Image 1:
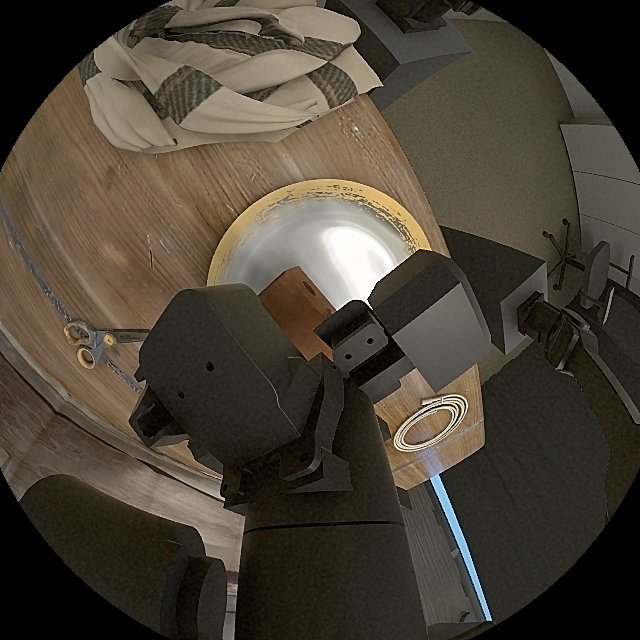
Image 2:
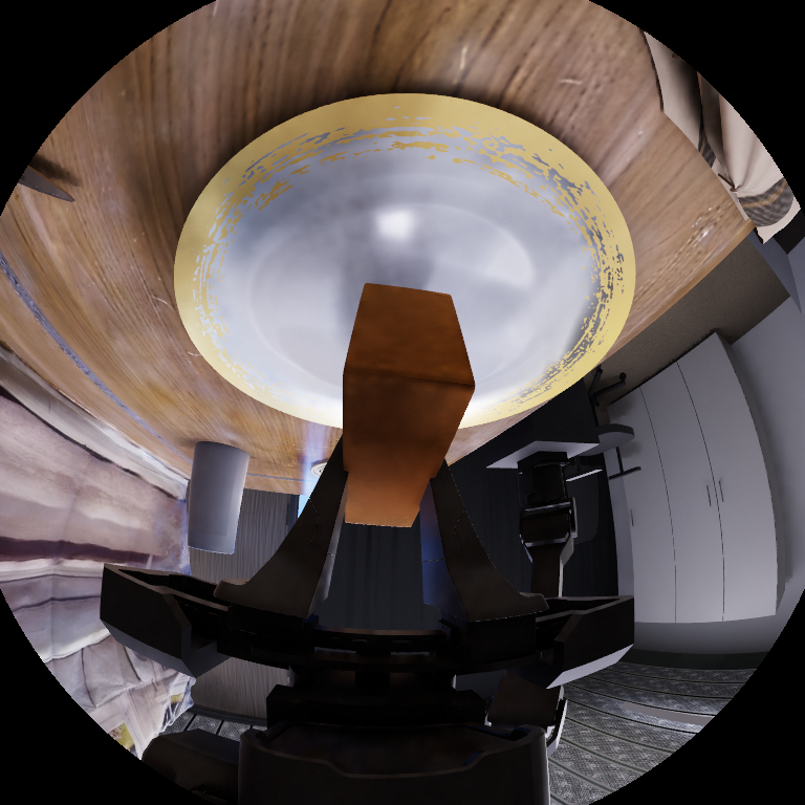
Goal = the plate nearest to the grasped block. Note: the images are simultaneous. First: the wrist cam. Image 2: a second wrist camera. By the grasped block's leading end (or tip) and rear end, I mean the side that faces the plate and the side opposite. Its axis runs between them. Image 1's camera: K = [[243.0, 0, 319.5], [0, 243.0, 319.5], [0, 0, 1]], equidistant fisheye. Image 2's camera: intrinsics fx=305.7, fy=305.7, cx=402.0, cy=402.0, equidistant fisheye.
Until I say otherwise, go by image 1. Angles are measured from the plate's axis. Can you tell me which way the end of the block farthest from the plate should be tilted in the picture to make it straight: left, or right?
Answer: Right
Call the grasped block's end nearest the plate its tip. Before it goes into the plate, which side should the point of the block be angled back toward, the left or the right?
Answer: It should be angled back toward the left.
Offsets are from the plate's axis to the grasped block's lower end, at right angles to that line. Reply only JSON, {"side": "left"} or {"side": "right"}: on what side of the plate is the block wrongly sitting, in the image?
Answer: {"side": "left"}
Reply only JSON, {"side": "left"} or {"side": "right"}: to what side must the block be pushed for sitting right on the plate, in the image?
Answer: {"side": "right"}
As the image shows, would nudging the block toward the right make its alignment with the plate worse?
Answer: No
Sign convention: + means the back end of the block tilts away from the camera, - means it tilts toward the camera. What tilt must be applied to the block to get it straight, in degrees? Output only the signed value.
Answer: +15
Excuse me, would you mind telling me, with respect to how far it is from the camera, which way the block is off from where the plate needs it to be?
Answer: Too near the camera
